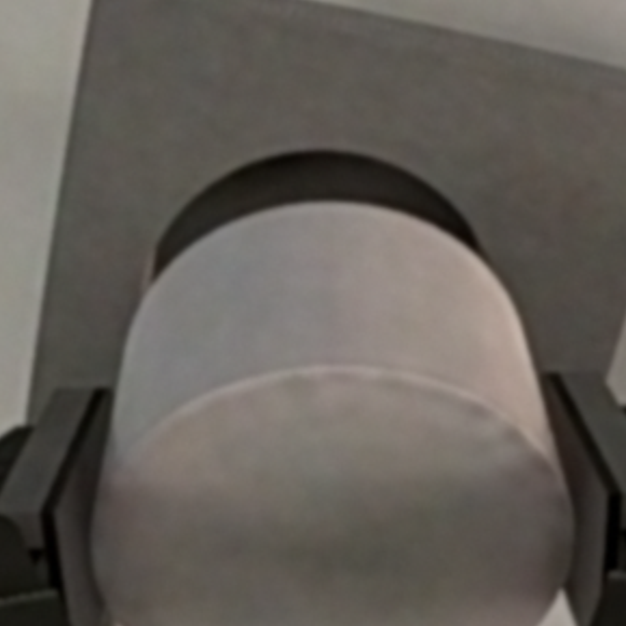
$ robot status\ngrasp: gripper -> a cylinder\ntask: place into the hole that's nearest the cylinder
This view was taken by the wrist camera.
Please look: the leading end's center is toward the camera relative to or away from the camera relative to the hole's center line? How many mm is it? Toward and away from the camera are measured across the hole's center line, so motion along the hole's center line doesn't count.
6.0 mm toward
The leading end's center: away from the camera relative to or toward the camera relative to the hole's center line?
toward
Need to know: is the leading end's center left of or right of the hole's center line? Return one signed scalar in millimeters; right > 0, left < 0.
0.5
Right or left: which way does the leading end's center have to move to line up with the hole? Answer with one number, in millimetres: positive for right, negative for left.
-0.5
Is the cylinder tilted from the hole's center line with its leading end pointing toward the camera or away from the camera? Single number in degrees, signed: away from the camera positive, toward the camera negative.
-12
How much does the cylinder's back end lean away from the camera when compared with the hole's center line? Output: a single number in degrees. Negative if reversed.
12
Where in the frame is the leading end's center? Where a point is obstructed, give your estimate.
(325, 376)
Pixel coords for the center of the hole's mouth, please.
(318, 326)
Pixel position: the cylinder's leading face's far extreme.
(334, 524)
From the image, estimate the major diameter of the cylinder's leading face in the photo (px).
399
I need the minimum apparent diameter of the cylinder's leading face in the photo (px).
324
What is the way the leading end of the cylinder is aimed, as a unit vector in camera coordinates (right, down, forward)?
[0.00, -0.45, 0.90]
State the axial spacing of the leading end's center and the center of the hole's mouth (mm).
34.3
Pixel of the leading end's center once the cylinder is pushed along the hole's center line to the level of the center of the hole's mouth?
(319, 291)
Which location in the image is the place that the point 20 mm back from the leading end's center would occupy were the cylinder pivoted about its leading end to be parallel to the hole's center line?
(329, 442)
